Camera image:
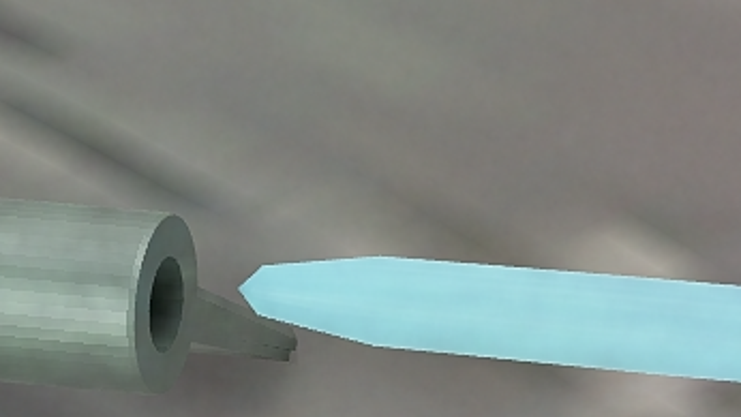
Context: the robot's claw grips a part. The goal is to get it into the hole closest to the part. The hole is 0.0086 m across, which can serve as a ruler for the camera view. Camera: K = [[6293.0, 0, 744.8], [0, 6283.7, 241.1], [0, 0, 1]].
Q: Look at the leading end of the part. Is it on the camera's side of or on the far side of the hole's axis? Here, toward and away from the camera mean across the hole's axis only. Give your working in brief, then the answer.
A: Leading end at (238, 288), hole at (166, 304)
Gap along the axis ≈ 5.3 mm
Pushed straight in, it lands at (183, 283)
Its miss has a component of 14.8 px away from the camera
Scale that way ≈ 3.8 px/mm
Offset = 14.8 / 3.8 = 3.9 mm
Answer: far side

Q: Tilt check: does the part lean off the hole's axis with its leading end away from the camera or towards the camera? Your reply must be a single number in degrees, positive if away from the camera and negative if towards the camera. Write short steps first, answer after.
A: If it were straight, the part would be seen about 71° from end-on
It's seen about 76° from end-on
Its back end leans 76 - 71 = 5° away from the camera, so its leading end points towards the camera
Answer: -5

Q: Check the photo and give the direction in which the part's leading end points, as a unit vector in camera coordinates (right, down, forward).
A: [-0.98, -0.09, 0.17]

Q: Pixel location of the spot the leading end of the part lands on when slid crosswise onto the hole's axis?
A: (221, 309)
